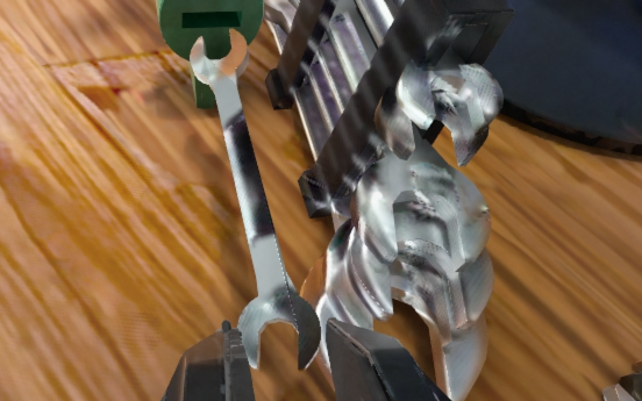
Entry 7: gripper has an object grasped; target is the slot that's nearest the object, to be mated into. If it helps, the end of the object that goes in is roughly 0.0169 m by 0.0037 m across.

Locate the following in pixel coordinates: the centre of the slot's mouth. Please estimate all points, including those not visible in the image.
(211, 19)
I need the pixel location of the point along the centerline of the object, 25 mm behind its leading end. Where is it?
(230, 103)
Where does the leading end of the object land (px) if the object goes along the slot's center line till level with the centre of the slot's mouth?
(211, 19)
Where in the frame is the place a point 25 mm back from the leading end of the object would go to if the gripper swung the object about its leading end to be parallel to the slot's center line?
(229, 97)
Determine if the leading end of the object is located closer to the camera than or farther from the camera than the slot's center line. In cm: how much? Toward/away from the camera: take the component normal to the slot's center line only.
0.01 cm closer
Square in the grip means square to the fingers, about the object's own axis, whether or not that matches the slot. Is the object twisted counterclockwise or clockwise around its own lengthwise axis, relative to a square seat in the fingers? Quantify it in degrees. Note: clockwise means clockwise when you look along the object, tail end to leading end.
11° counterclockwise
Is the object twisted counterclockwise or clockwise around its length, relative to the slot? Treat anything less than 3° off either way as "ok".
counterclockwise
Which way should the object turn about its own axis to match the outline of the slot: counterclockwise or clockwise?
clockwise
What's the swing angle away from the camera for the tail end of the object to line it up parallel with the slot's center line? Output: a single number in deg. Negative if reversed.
-6
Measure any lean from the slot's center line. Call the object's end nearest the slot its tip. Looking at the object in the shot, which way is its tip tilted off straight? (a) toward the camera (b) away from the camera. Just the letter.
a
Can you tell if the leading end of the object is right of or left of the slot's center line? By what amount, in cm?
0.01 cm left
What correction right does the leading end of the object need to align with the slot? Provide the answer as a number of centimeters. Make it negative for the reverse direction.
0.01
